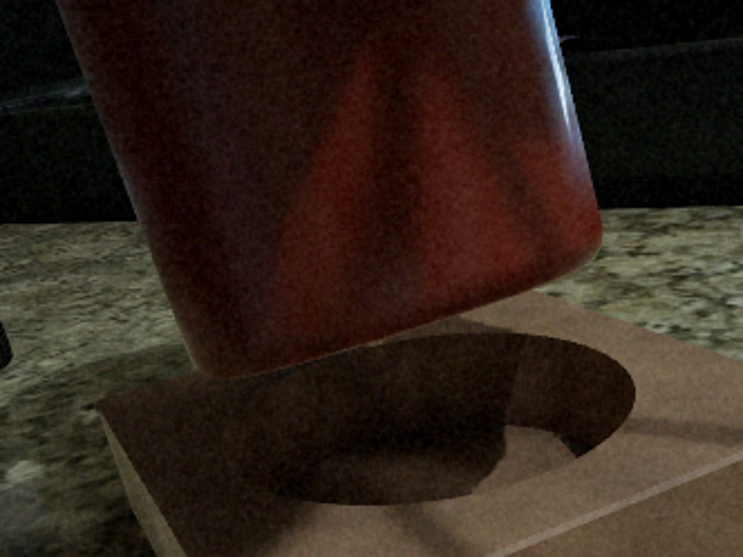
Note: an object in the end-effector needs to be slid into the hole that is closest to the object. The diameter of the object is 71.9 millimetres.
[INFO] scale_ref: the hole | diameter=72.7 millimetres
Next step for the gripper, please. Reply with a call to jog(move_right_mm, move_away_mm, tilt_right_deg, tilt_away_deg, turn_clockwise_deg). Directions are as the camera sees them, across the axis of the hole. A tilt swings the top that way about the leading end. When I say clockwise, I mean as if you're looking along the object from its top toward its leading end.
jog(1.8, -2.8, 9, -14, 0)
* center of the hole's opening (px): (425, 403)
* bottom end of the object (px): (403, 321)
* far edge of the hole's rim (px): (415, 338)
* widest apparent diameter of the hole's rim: 417 px
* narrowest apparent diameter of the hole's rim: 163 px
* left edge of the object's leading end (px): (215, 381)
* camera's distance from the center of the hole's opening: 16.3 cm
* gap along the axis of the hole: 14 mm
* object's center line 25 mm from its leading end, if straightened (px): (380, 168)
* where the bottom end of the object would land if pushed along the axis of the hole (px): (414, 399)
